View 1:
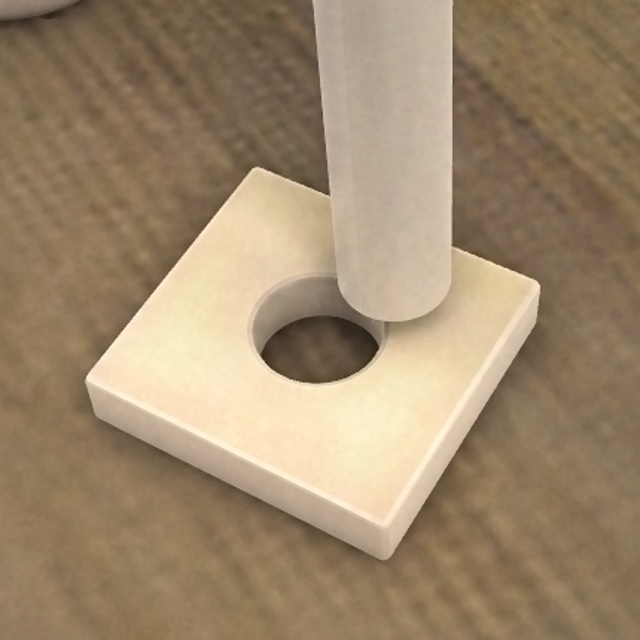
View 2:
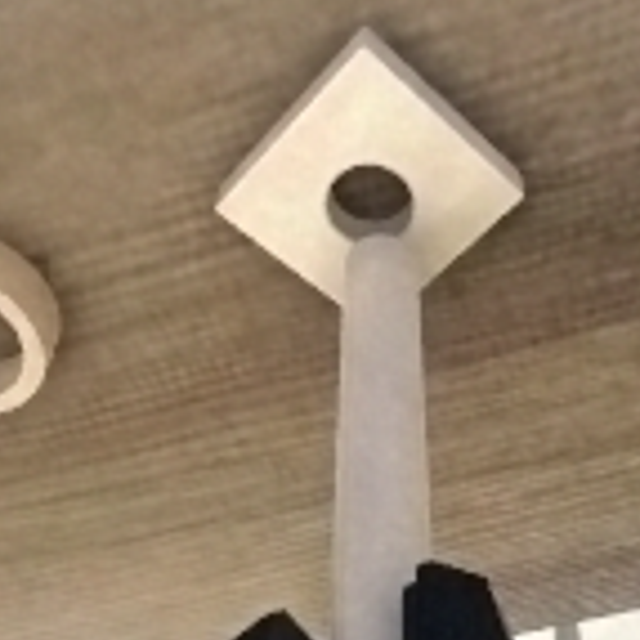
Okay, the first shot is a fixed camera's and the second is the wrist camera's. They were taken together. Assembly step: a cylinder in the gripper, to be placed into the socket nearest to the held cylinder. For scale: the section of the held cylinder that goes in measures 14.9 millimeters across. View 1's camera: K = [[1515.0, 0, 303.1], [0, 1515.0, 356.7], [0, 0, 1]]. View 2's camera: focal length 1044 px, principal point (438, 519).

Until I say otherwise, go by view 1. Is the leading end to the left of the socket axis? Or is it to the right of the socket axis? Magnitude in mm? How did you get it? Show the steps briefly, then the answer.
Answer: Leading end at (394, 278), socket at (318, 327)
Gap along the axis ≈ 4.4 mm
Pushed straight in, it lands at (394, 298)
Its miss has a component of 77.3 px to the right
Scale that way ≈ 7.55 px/mm
Offset = 77.3 / 7.55 = 10.2 mm
Answer: 10.2 mm right
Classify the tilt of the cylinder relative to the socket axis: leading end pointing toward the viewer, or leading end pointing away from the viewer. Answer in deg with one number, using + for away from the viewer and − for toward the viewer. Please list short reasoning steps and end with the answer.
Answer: Leading end at (394, 278)
30 mm back along its center line: (391, 112)
If it were straight, that would be at (393, 116)
The difference has a component of 4.5 px away from the viewer
At about 6.32 px/mm, that's 4.5 / 6.32 = 0.7 mm
Its back end leans asin(0.7 / 30) = 1° that way, so its leading end points toward the viewer
Answer: -1
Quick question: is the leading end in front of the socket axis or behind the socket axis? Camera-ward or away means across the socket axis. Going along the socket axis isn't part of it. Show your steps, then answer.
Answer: View 1: leading end at (394, 278), socket at (318, 327)
View 2: leading end at (381, 266), socket at (370, 206)
Let g be the gap along the axis, d the offset away from view 1's camera, and s the offset to the right in view 1
s ≈ 10.2 mm
In view 1 it looks 5.7 mm out along the axis: 0.59 g + 0.8 d - 0.03 s = 5.7
In view 2 it looks 3.1 mm across the axis (right is positive): 0.99 d - 0.11 s = 3.1
Solving: g = 4.4 mm, d = 4.3 mm
Answer: Behind
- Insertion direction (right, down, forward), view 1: [0.05, 0.58, 0.82]
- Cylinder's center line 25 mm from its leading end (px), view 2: (380, 340)
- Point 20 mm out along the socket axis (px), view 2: (366, 262)
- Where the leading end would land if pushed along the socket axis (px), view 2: (381, 254)
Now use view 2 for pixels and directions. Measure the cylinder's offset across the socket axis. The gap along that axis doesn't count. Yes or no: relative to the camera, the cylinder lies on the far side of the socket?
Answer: Yes
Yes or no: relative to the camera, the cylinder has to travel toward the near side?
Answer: Yes
